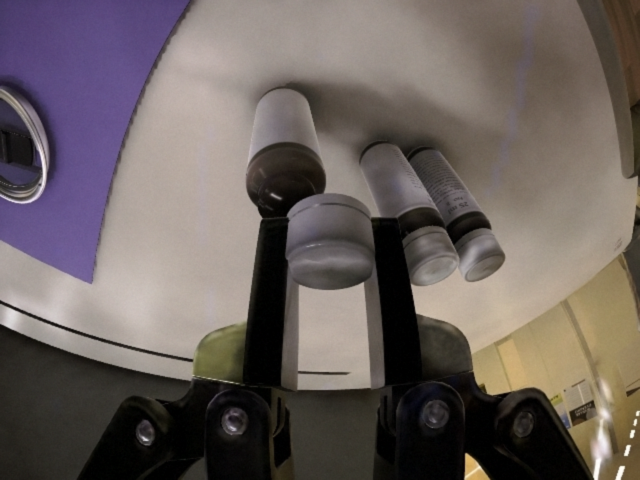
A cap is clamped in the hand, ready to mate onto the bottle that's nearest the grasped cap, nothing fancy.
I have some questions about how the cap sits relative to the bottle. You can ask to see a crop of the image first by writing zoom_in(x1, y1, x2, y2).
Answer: zoom_in(180, 120, 410, 350)
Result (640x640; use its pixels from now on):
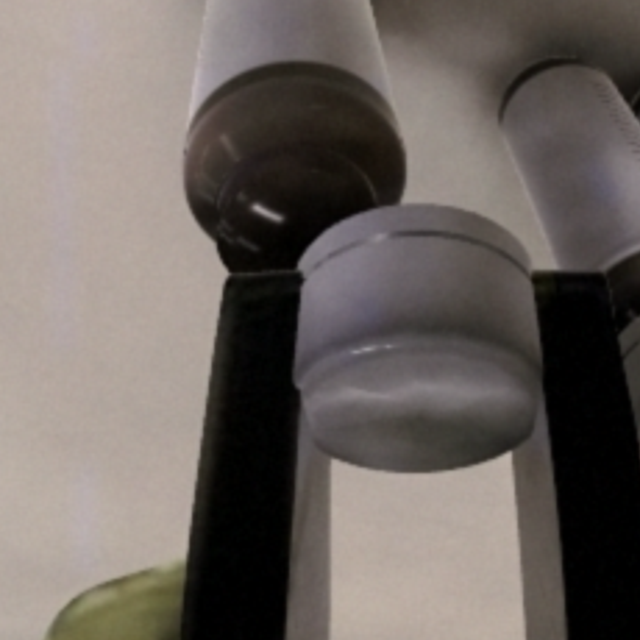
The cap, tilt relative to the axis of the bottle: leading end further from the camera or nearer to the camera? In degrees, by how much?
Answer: nearer, 3 deg
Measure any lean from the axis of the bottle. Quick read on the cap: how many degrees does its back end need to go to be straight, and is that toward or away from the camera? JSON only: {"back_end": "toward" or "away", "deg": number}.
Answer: {"back_end": "toward", "deg": 3}
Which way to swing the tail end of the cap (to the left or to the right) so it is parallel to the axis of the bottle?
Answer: right
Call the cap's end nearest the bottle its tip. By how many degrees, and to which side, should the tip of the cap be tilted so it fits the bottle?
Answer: 7° to the left
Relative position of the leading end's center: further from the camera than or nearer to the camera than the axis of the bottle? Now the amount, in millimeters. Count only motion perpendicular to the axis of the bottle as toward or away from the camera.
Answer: nearer, 0.5 mm
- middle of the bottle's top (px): [298, 241]
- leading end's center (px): [414, 287]
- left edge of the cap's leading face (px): [295, 292]
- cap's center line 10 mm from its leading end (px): [418, 381]
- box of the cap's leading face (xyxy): [294, 200, 534, 356]
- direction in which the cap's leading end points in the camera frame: [-0.01, -0.80, 0.60]
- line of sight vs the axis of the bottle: 42 deg
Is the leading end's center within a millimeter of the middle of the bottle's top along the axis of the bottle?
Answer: no
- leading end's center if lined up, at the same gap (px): [302, 306]
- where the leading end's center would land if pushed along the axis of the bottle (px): [402, 224]
